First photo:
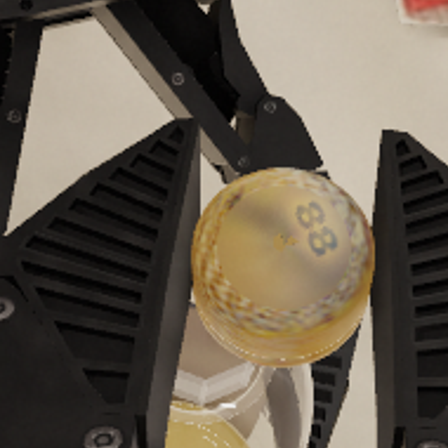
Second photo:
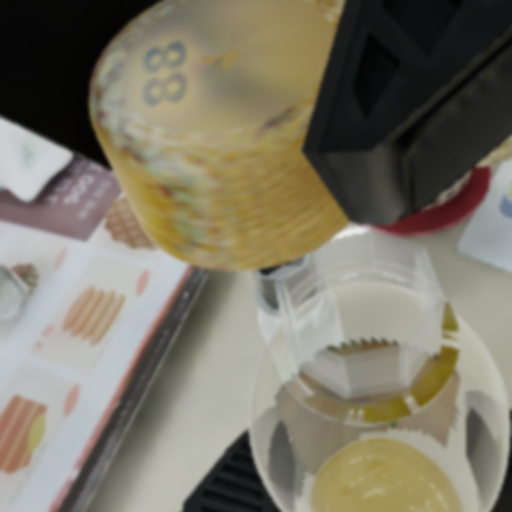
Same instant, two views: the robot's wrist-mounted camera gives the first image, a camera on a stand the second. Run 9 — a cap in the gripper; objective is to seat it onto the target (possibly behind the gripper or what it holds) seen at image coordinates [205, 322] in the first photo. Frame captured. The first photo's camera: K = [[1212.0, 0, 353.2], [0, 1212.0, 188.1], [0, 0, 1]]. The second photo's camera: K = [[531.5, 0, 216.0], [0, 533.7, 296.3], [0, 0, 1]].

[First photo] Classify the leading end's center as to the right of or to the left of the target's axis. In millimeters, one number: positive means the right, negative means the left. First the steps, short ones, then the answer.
Leading end at (281, 283), target at (205, 322)
Gap along the axis ≈ 23.7 mm
Pushed straight on, it lands at (267, 327)
Its miss has a component of 62.0 px to the right
Scale that way ≈ 5.23 px/mm
Offset = 62.0 / 5.23 = 11.9 mm
So: 11.9

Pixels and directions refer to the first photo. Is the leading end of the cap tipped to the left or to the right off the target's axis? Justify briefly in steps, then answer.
Leading end at (281, 283)
10 mm back along its center line: (283, 261)
If it were straight, that would be at (288, 262)
The difference has a component of 5.1 px to the left
At about 5.97 px/mm, that's 5.1 / 5.97 = 0.9 mm
Its top leans asin(0.9 / 10) = 5° that way, so its leading end points to the right
So: right
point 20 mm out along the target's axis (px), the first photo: (211, 285)
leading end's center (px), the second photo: (248, 171)
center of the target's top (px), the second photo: (354, 289)
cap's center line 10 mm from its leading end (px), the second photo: (235, 108)
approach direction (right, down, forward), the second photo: [0.27, 0.52, 0.81]
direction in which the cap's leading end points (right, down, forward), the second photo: [0.20, 0.50, 0.84]
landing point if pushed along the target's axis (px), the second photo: (281, 274)

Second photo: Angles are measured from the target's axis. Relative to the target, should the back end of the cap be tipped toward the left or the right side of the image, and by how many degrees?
Toward the left side, 4 degrees

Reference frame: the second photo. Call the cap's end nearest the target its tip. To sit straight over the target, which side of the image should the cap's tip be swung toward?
Right
